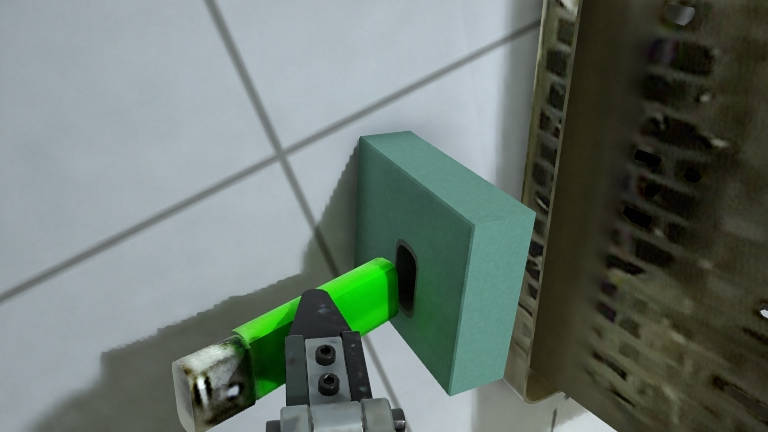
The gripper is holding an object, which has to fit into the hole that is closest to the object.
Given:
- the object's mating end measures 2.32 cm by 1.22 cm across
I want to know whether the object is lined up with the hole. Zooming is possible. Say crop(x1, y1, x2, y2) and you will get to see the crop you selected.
crop(40, 52, 420, 432)
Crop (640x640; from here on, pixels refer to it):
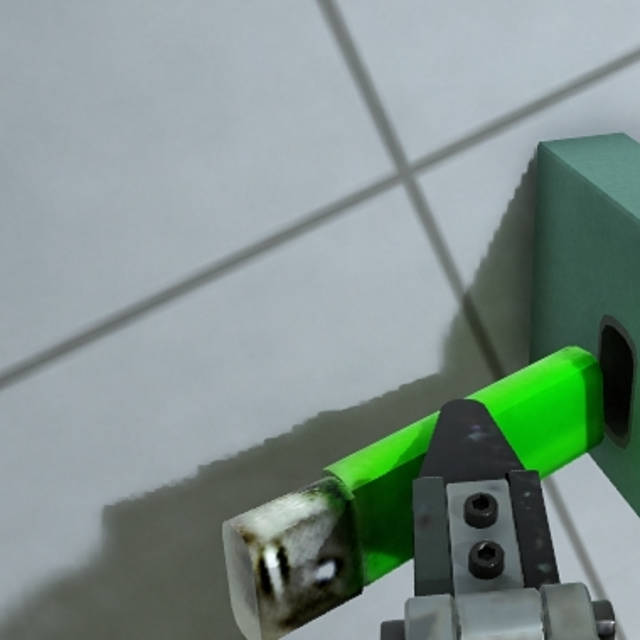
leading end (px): (584, 395)
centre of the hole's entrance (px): (614, 382)
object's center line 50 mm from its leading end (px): (392, 495)
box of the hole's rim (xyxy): [596, 324, 634, 438]
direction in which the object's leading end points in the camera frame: [0.72, -0.30, 0.62]
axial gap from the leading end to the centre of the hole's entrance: 5.6 mm
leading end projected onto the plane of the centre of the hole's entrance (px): (606, 390)
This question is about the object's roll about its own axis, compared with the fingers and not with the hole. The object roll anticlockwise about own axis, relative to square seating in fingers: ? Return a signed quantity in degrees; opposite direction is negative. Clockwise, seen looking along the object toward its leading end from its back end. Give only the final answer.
8
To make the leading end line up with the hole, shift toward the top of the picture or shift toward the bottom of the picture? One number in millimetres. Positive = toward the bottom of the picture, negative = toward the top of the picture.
-1.3
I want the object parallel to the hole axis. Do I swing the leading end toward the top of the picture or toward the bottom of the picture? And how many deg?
down, 11°
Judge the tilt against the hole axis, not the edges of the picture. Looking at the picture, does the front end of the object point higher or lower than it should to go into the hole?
higher
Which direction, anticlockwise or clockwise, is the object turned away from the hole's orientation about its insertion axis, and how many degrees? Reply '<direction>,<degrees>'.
anticlockwise,6
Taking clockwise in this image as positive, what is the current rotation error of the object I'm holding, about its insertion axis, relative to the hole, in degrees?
-6°
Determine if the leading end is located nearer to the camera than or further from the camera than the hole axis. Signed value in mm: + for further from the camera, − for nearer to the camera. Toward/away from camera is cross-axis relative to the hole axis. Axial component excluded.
5.0
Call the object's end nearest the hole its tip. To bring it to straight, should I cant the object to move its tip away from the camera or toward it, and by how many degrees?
Tip toward the camera, 13°
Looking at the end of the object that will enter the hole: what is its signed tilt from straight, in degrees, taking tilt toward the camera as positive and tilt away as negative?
-13°
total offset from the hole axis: 5.2 mm
